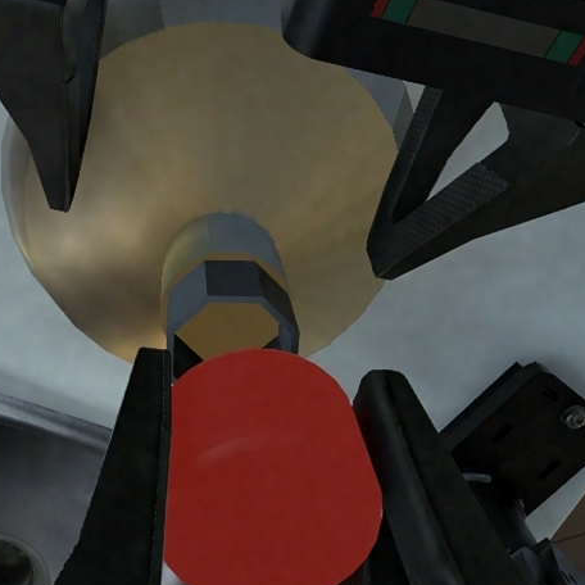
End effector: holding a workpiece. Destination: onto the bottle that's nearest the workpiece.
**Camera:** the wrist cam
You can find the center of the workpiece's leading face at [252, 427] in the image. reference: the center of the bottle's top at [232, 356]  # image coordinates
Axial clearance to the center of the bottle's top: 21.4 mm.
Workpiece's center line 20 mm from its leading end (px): [267, 528]
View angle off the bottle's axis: 32 degrees
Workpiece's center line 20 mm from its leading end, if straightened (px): [266, 520]
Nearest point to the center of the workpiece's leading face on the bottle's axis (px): [241, 427]
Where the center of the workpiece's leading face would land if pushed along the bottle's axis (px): [241, 355]

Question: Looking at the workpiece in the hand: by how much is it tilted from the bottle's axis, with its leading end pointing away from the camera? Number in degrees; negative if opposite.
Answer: -4
